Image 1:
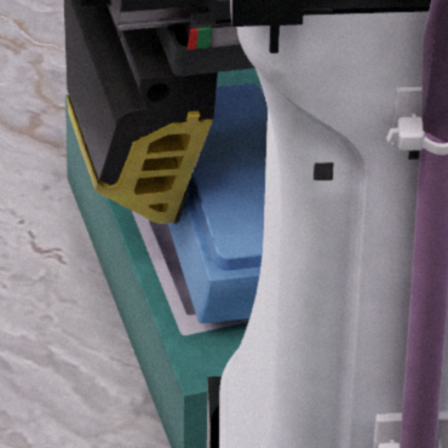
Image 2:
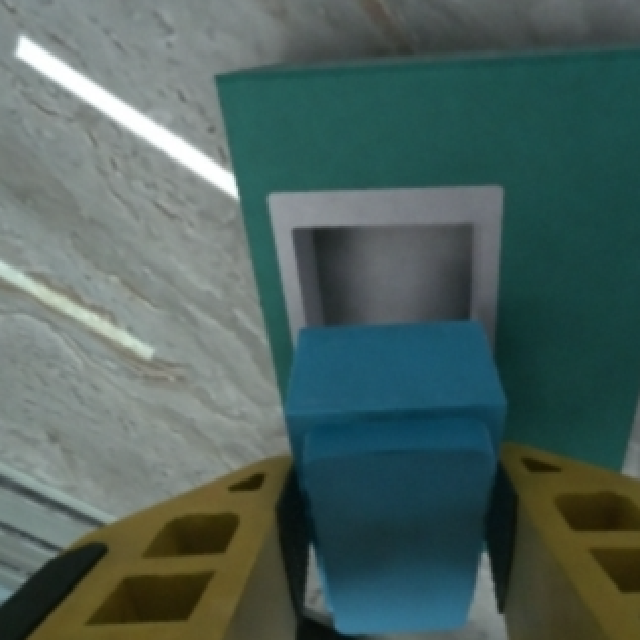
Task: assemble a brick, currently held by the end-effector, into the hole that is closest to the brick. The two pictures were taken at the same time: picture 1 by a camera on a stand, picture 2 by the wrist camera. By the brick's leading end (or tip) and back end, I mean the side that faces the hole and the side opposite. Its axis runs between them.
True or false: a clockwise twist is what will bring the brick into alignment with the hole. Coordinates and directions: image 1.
False
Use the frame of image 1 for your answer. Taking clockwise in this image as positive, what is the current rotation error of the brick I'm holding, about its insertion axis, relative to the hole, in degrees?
+2°
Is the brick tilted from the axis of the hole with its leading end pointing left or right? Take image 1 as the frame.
Left
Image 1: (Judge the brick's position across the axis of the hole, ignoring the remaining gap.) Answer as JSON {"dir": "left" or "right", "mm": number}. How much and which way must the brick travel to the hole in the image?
{"dir": "left", "mm": 3.5}
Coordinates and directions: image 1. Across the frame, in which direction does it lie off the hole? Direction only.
right
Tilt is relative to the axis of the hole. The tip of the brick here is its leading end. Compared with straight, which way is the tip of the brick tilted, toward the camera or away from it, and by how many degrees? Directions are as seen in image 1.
Away from the camera, 5°
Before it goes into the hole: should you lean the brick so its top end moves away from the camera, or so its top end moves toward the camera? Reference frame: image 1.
away
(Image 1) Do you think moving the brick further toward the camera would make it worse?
Yes
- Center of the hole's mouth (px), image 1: (213, 218)
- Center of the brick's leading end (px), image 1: (225, 225)
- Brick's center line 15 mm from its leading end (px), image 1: (234, 190)
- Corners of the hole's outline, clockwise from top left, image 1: (119, 149), (238, 125), (310, 290), (187, 316)
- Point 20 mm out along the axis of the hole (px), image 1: (214, 166)
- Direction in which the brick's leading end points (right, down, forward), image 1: [-0.14, 0.63, 0.76]
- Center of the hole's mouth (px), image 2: (393, 373)
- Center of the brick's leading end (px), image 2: (393, 442)
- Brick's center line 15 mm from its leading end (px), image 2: (397, 508)
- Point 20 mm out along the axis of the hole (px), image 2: (385, 442)
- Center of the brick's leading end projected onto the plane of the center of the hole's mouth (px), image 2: (395, 414)
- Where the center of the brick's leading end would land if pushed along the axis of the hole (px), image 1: (225, 247)
